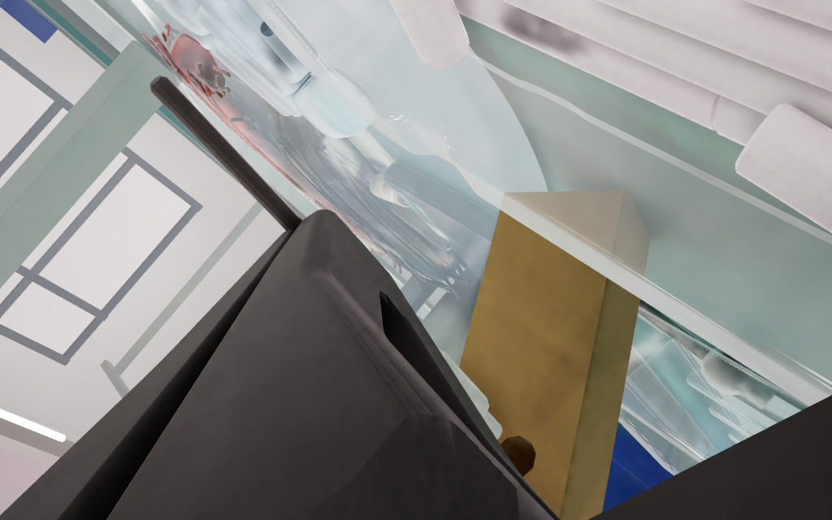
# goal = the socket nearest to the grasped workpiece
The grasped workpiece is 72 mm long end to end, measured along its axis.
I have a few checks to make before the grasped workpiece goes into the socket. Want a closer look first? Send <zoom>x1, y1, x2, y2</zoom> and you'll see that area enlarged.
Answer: <zoom>470, 380, 590, 500</zoom>
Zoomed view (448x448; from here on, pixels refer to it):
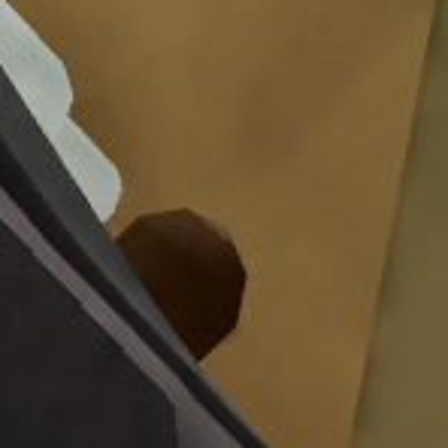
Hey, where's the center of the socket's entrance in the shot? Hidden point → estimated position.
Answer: (168, 288)
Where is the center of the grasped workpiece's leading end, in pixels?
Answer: (93, 202)
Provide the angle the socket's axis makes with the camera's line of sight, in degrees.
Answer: 26.9
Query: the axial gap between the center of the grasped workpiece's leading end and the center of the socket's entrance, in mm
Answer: 7
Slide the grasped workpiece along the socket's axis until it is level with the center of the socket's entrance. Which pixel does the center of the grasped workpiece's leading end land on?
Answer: (154, 250)
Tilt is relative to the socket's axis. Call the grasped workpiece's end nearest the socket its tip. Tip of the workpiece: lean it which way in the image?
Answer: Left
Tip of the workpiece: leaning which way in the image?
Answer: Right
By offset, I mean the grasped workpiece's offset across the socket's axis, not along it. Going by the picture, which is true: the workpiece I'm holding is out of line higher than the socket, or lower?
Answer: higher
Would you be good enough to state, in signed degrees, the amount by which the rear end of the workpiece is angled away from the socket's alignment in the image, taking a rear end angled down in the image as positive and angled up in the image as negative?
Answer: -14.3°
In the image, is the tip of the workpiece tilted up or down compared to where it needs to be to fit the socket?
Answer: down
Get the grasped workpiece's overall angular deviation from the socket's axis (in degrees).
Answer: 15.7
